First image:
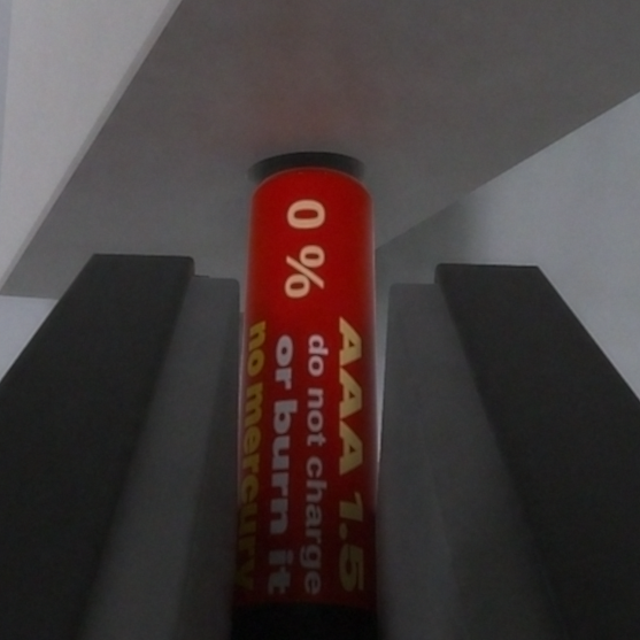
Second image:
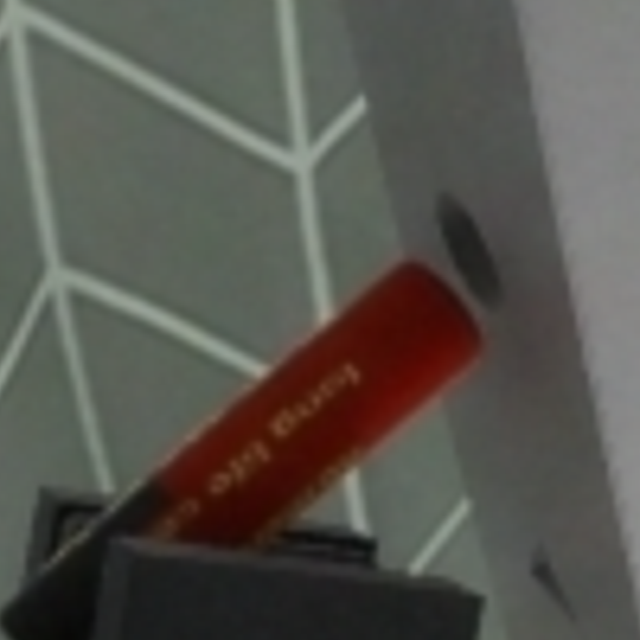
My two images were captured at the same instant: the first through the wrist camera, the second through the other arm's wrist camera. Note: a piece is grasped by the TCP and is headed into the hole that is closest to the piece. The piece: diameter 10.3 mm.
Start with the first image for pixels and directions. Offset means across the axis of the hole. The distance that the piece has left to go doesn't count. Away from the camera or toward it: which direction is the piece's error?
Toward the camera.
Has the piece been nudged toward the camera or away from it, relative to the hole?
Toward it
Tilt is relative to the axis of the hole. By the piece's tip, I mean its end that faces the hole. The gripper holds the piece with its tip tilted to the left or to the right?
The tip is tilted to the right.
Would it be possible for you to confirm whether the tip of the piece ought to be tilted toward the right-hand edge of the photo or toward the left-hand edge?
It ought to be tilted toward the left-hand edge.
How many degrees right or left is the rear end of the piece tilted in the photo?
3.3° left.
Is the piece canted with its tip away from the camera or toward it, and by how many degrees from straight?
Tip away from the camera, 12.2°
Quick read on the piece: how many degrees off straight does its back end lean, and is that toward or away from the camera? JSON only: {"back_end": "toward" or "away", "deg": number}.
{"back_end": "toward", "deg": 12.2}
